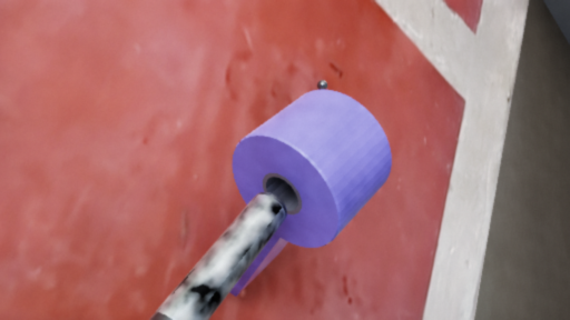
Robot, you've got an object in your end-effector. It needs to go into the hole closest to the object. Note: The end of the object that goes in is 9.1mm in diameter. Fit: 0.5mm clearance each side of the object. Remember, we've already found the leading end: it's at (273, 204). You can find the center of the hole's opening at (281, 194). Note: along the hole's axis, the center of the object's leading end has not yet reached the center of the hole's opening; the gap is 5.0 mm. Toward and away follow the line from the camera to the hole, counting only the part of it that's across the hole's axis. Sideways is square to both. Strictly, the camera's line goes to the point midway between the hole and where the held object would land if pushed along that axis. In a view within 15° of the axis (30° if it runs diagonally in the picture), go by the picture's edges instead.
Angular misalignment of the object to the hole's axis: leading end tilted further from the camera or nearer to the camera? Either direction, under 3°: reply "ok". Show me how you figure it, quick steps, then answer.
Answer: If it were straight, the object would be seen about 57° from end-on
It's seen about 56° from end-on
Its back end leans 57 - 56 = 1° nearer to the camera, so its leading end points further from the camera
Answer: ok
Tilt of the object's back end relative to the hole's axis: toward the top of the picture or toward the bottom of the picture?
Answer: down
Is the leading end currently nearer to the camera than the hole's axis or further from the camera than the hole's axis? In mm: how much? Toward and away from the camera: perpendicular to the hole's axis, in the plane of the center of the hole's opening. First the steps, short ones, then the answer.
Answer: Leading end at (273, 204), hole at (281, 194)
Gap along the axis ≈ 5.0 mm
Pushed straight in, it lands at (285, 192)
Its miss has a component of 3.6 px nearer to the camera
Scale that way ≈ 2.28 px/mm
Offset = 3.6 / 2.28 = 1.6 mm
Answer: nearer, 1.6 mm
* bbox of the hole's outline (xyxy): [266, 177, 298, 210]
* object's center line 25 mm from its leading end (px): (211, 280)
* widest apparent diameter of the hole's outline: 41 px
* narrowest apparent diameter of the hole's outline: 23 px
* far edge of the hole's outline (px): (273, 201)
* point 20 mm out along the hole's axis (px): (227, 242)
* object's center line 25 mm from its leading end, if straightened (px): (199, 270)
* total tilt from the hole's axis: 8°
